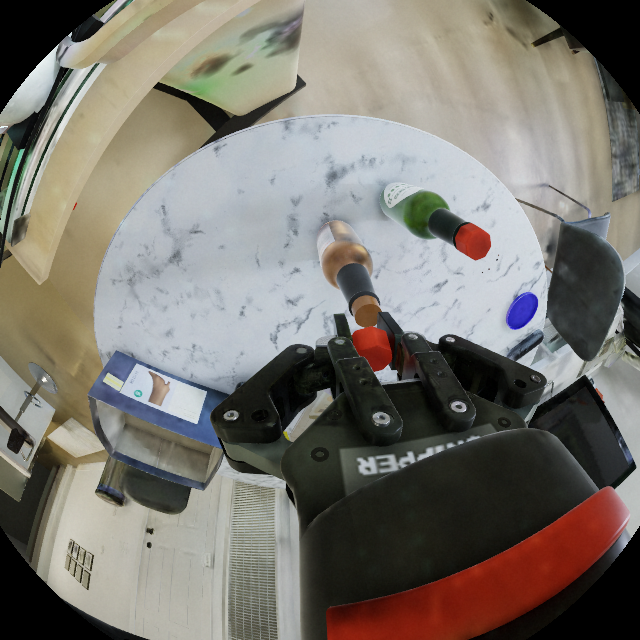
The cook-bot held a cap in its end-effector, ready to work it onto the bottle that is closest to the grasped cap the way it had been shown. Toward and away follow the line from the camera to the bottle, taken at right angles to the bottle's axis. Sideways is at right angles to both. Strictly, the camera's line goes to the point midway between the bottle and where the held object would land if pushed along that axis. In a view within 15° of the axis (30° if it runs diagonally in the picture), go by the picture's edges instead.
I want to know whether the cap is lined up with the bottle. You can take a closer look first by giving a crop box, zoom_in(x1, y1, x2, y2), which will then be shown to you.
zoom_in(300, 270, 400, 370)
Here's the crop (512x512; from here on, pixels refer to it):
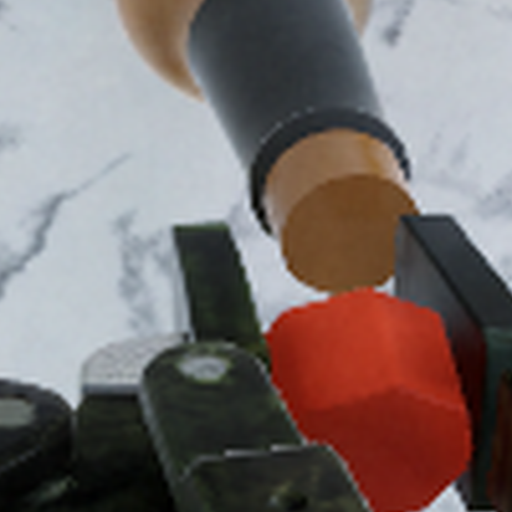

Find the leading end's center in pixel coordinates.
(344, 368)

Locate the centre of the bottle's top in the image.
(351, 236)

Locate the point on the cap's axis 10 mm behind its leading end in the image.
(362, 434)

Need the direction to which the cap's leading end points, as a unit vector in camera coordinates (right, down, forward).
[-0.06, -0.65, 0.75]

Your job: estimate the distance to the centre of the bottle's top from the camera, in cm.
18.5 cm

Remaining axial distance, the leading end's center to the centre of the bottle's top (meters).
0.0358 m

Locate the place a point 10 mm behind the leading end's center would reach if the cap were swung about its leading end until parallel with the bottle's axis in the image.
(363, 427)

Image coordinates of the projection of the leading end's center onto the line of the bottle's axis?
(416, 407)

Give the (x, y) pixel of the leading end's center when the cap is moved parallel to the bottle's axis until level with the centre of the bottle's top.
(288, 198)

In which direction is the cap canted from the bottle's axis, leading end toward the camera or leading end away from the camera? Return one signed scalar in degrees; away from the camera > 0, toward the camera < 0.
-6

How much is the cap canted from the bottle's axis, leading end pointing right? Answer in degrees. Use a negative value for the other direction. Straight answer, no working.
3

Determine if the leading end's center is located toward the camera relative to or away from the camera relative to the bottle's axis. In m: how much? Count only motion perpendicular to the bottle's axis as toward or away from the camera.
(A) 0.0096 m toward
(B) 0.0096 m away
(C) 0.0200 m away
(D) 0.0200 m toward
A

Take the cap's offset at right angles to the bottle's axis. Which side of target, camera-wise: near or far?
Near.
